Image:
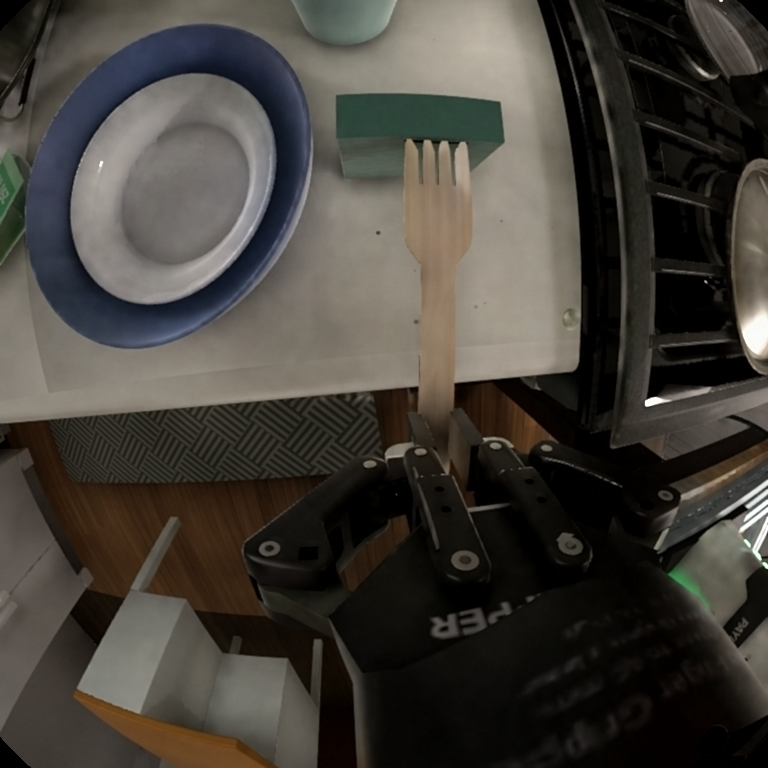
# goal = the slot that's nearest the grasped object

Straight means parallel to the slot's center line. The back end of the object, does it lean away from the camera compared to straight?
Yes
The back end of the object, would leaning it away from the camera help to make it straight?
No
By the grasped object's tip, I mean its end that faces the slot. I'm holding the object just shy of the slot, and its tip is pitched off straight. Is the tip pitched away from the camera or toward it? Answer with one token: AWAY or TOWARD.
TOWARD
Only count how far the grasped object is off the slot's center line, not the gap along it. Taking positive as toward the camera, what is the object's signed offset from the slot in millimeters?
+6.7 mm
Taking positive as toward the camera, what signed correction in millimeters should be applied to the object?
-6.7 mm
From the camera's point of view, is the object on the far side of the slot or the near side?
The near side
